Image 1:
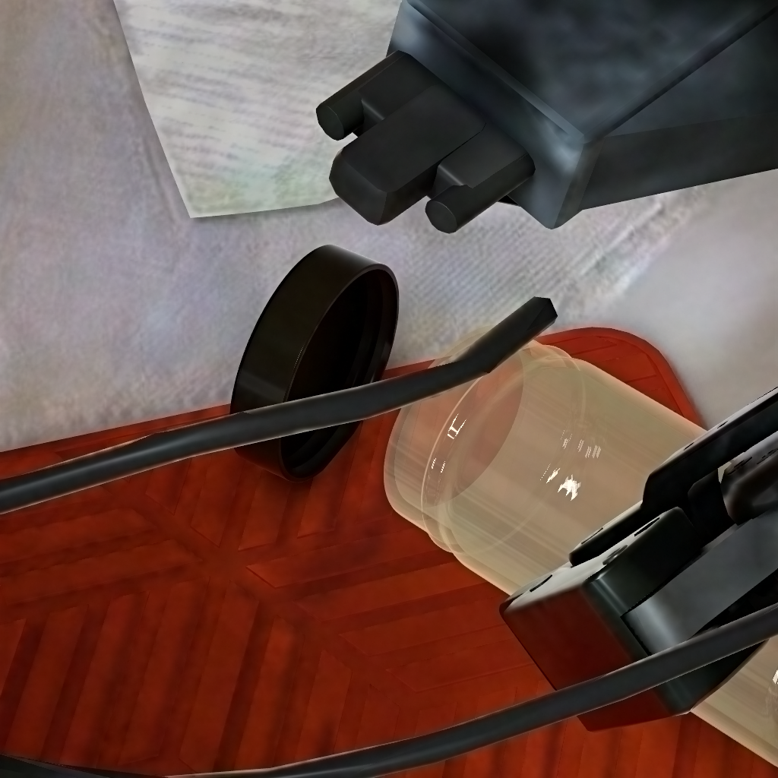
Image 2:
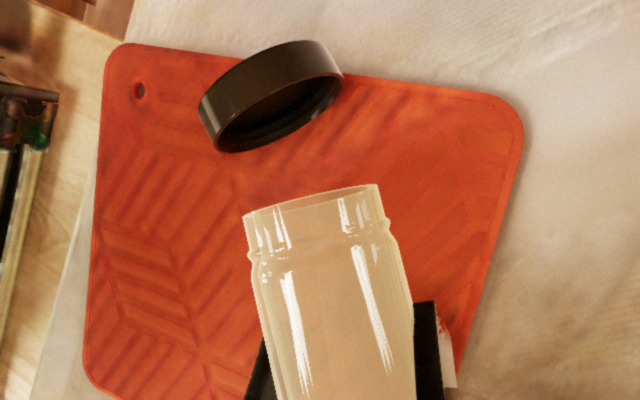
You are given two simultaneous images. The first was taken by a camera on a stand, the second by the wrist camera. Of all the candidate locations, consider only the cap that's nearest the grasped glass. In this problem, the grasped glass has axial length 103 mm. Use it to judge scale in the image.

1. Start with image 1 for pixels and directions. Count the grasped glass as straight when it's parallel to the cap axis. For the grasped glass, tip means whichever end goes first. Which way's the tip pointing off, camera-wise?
Away from the camera.
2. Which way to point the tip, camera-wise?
Toward the camera.
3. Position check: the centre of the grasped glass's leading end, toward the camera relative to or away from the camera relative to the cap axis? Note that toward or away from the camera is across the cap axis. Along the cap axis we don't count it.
Toward
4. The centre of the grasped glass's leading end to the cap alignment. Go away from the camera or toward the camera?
Away
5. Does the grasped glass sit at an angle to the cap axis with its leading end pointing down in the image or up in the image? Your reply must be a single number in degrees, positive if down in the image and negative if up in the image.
-7
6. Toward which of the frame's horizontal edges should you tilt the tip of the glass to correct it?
Toward the bottom edge
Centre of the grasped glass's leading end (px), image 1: [459, 423]
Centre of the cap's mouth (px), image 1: [340, 374]
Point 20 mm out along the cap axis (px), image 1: [423, 410]
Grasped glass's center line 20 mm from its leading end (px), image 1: [532, 467]
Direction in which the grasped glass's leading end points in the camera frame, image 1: [-0.72, -0.44, 0.54]
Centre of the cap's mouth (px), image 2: [281, 117]
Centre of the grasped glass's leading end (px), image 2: [310, 201]
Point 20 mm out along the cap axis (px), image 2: [308, 168]
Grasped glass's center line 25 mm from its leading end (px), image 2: [328, 276]
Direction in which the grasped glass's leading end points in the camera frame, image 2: [-0.23, -0.97, 0.07]
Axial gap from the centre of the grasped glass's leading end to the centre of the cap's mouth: 30.3 mm
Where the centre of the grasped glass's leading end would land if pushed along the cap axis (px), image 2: [267, 121]
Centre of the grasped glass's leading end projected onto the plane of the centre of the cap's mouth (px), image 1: [332, 367]
